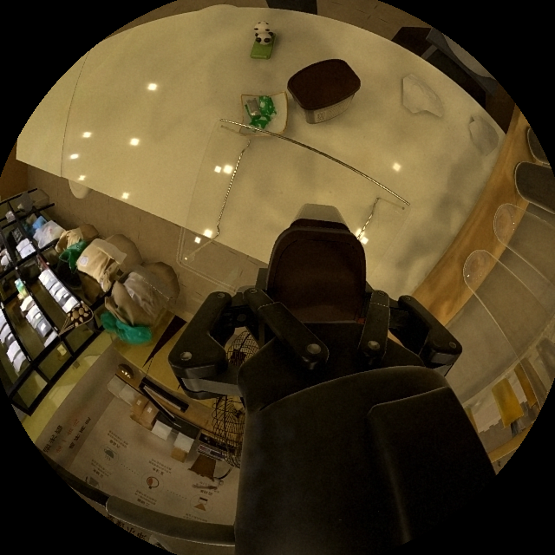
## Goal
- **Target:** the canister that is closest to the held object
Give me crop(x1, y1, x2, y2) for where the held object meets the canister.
crop(220, 160, 460, 400)
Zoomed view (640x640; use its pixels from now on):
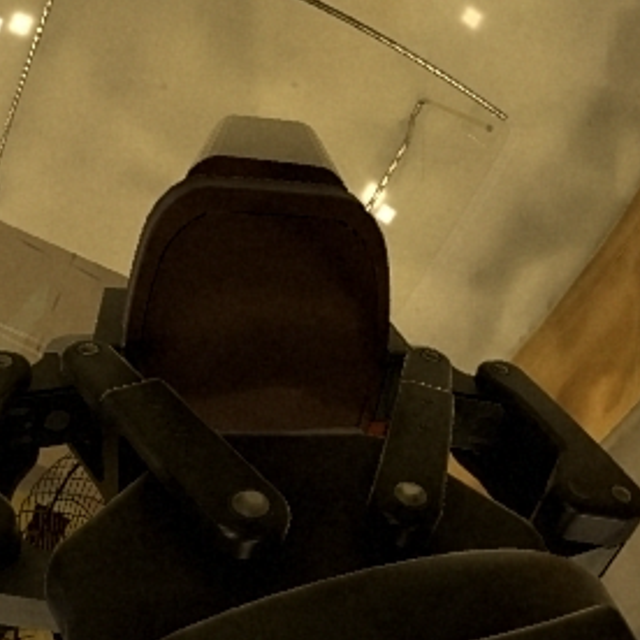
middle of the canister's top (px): (255, 293)
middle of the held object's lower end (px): (251, 362)
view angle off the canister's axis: 26°
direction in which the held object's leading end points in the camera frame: [0.00, -0.32, 0.95]
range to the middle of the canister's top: 18.6 cm
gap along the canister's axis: 43.3 mm
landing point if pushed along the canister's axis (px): (255, 292)
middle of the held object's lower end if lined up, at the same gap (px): (250, 363)
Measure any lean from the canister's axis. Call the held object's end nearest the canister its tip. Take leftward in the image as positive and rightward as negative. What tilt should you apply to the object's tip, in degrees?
-11°
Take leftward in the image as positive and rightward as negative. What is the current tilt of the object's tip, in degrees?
11°
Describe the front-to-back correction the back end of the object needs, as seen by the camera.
Leaning away from the camera
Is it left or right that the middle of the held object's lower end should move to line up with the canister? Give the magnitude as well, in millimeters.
0.0 mm
